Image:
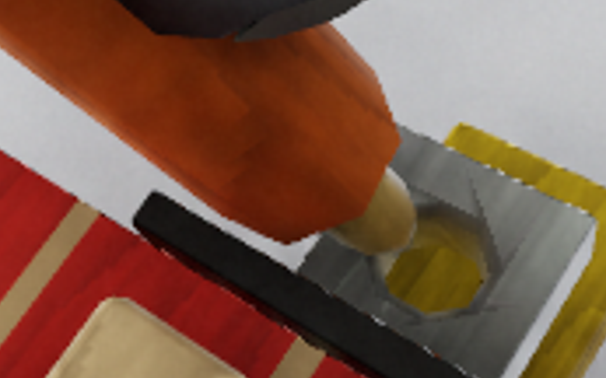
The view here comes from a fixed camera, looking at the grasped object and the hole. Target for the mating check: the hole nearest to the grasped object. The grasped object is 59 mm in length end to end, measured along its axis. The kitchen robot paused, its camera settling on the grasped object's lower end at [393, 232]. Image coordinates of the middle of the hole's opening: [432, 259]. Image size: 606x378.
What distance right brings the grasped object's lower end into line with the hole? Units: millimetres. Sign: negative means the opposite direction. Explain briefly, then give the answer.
Bottom at [393, 232], hole at [432, 259]
Gap along the axis ≈ 1.2 mm
Pushed straight in, it lands at [394, 238]
Its miss has a component of 35.1 px left
Scale that way ≈ 14.09 px/mm
Offset = 35.1 / 14.09 = 2.5 mm
Answer: +2.5
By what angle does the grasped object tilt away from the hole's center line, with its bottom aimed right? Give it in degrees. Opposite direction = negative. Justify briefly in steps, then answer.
Bottom at [393, 232]
20 mm back along its center line: [270, 120]
If it were straight, that would be at [373, 100]
The difference has a component of 105.6 px left
At about 16.31 px/mm, that's 105.6 / 16.31 = 6.5 mm
Its upper end leans asin(6.5 / 20) = 19° that way, so its bottom points right
Answer: +19
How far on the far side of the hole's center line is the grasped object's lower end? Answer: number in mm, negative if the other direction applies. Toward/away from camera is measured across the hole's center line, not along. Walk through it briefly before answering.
Bottom at [393, 232], hole at [432, 259]
Gap along the axis ≈ 1.2 mm
Pushed straight in, it lands at [394, 238]
Its miss has a component of 21.7 px farther from the camera
Scale that way ≈ 12.54 px/mm
Offset = 21.7 / 12.54 = 1.7 mm
Answer: +1.7
